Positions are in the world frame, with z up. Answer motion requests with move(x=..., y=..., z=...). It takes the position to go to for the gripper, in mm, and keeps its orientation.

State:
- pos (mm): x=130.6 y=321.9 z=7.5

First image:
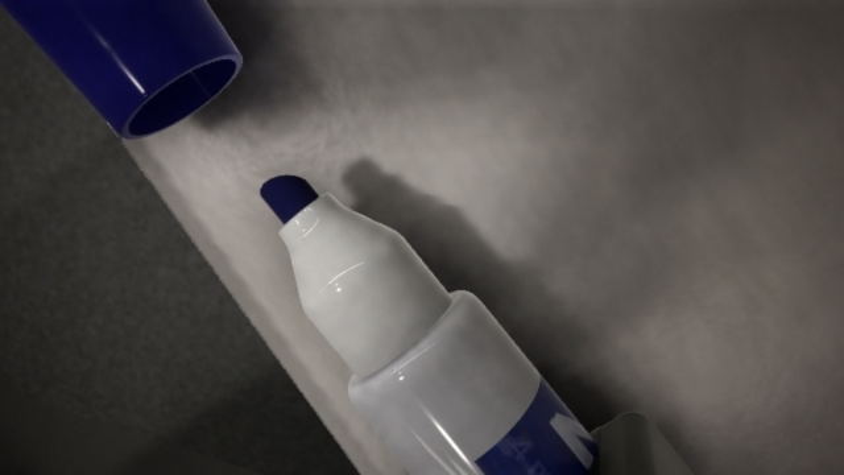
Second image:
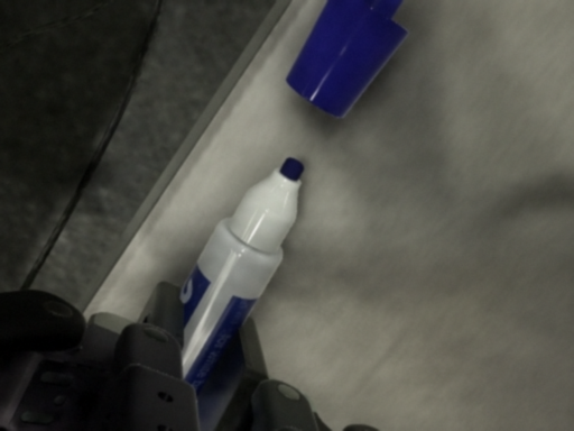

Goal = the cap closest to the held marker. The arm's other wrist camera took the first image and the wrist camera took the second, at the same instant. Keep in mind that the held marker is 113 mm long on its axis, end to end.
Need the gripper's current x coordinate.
130.6 mm

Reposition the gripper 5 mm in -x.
move(x=125.6, y=321.9, z=7.5)
